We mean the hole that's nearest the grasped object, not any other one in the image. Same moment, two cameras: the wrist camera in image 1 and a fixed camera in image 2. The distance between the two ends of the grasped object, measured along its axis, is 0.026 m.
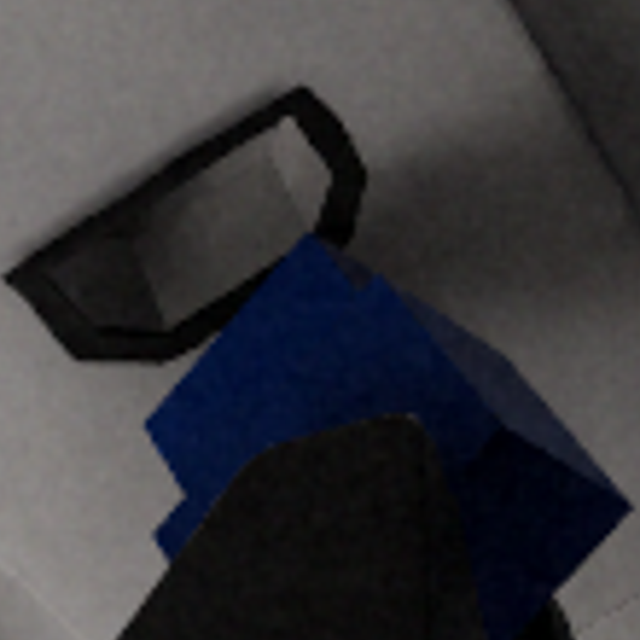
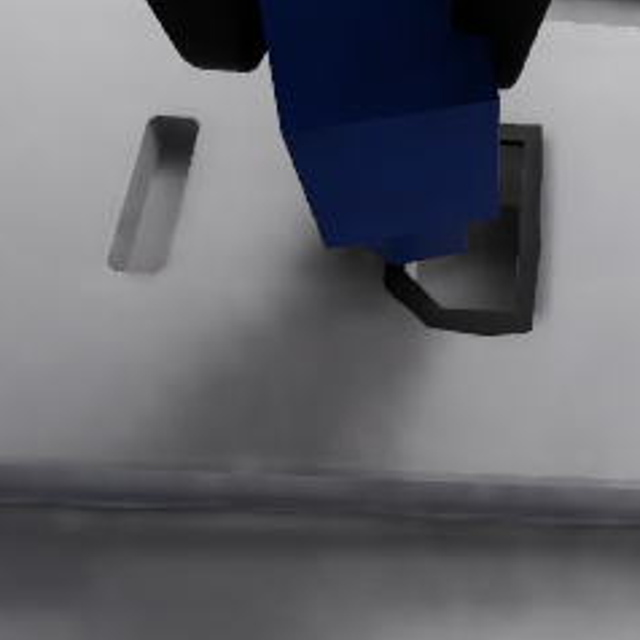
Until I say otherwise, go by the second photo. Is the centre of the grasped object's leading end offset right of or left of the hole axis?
Left
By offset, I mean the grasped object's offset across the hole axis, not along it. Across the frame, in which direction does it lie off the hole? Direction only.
left
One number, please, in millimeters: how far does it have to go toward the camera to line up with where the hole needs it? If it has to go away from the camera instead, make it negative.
+1.0 mm
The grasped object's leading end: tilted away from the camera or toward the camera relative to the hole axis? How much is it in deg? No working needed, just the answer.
Away, 7.4 degrees
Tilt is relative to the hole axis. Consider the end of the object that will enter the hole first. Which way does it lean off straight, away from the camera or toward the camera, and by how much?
Away from the camera, 7.4°
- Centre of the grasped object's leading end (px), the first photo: (268, 354)
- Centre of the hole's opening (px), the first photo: (205, 244)
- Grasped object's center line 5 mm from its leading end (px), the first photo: (298, 397)
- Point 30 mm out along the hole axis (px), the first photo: (344, 563)
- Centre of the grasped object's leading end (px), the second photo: (399, 173)
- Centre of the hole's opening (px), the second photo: (465, 219)
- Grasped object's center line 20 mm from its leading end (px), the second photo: (372, 27)
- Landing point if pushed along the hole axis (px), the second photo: (403, 212)
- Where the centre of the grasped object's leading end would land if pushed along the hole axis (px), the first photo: (243, 299)
